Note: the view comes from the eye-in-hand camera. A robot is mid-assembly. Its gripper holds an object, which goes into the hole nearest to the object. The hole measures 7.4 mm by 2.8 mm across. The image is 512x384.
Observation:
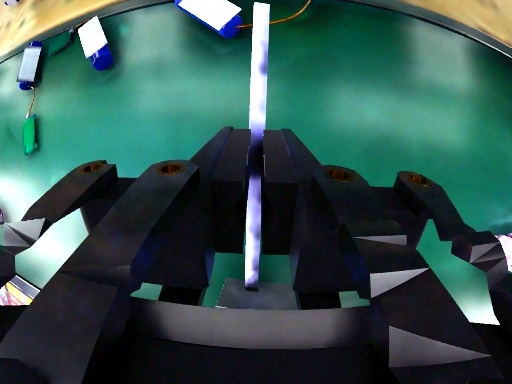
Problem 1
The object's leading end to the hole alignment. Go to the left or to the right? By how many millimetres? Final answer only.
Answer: 0 mm

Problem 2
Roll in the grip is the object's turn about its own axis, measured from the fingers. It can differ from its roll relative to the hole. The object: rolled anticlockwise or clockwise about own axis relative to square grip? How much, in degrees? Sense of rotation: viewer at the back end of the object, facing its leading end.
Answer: Hard to tell from this view: somewhere between 0° and 29° anticlockwise. I'd look again from closer, or from another side.

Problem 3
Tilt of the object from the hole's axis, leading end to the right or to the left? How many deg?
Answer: 0°

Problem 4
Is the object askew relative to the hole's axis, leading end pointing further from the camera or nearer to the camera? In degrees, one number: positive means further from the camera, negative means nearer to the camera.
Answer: -4

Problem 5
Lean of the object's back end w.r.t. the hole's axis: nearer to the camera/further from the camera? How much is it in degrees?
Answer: further, 4°

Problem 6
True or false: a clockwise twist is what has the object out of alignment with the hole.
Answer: False

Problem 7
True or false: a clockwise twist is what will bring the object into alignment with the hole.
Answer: True

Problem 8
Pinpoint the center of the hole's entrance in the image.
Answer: x=251, y=289

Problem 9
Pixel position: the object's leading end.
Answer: x=251, y=285

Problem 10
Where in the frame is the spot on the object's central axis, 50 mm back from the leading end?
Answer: x=254, y=198

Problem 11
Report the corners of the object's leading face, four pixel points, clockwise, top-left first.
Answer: x=245, y=285, x=256, y=283, x=257, y=286, x=245, y=287

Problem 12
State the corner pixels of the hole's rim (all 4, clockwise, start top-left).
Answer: x=245, y=286, x=258, y=288, x=258, y=291, x=244, y=290

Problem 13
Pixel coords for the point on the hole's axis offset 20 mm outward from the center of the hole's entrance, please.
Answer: x=252, y=261

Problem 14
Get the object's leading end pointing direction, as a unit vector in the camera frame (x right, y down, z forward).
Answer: [-0.04, 0.95, 0.30]

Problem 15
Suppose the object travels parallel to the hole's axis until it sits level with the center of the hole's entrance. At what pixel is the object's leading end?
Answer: x=251, y=289

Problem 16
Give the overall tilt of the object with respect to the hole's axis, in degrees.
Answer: 4°
